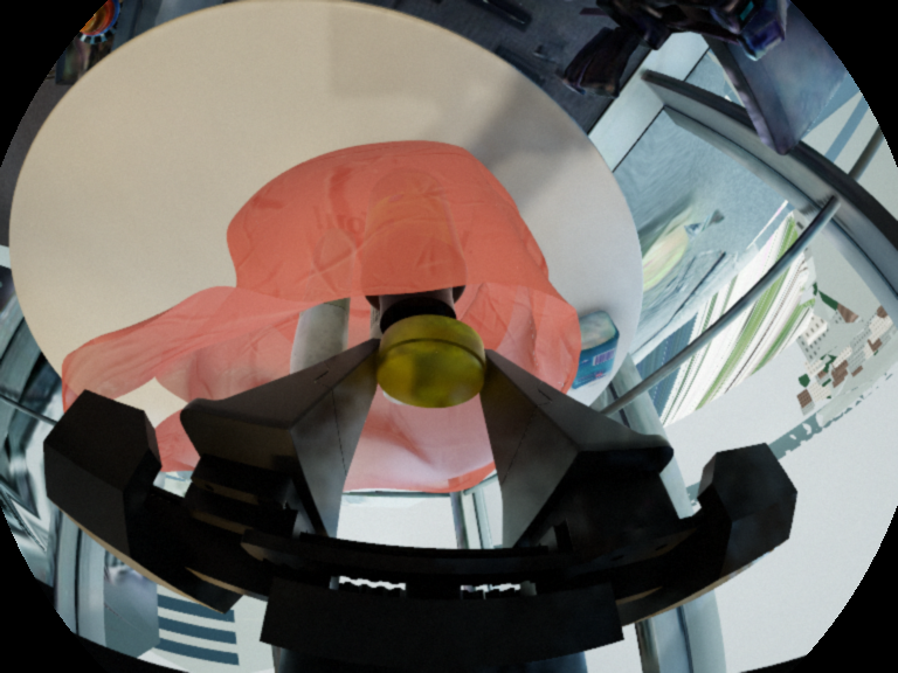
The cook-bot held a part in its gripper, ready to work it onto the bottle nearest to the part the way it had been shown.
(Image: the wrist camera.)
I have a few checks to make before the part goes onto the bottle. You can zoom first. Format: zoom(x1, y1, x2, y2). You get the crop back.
zoom(330, 240, 510, 420)
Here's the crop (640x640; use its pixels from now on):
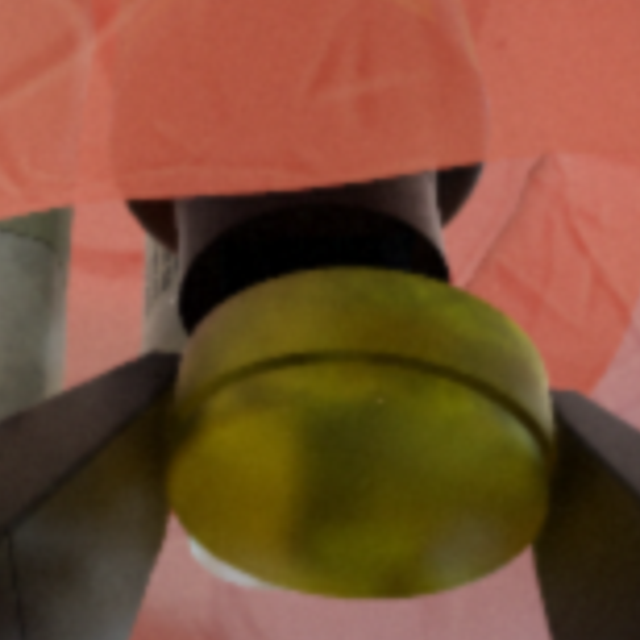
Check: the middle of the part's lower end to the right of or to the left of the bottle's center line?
Right
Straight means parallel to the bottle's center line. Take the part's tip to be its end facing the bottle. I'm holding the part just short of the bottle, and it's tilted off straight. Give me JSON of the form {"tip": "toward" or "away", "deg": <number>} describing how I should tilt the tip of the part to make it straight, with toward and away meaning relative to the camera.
{"tip": "toward", "deg": 2}
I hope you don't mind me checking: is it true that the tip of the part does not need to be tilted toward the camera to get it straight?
No
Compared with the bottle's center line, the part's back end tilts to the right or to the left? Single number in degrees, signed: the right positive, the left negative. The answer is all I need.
-9
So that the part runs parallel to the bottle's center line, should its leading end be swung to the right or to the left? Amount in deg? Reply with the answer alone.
9 degrees left
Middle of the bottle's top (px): x=315, y=302
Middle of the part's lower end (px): x=363, y=396
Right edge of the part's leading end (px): x=548, y=396
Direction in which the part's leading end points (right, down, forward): [0.02, -0.76, 0.65]
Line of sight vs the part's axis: 52 degrees
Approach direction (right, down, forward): [-0.14, -0.77, 0.62]
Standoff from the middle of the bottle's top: 13.3 mm
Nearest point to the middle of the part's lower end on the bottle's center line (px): x=325, y=396
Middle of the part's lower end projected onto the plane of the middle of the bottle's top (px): x=350, y=302
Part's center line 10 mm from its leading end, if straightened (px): x=373, y=474
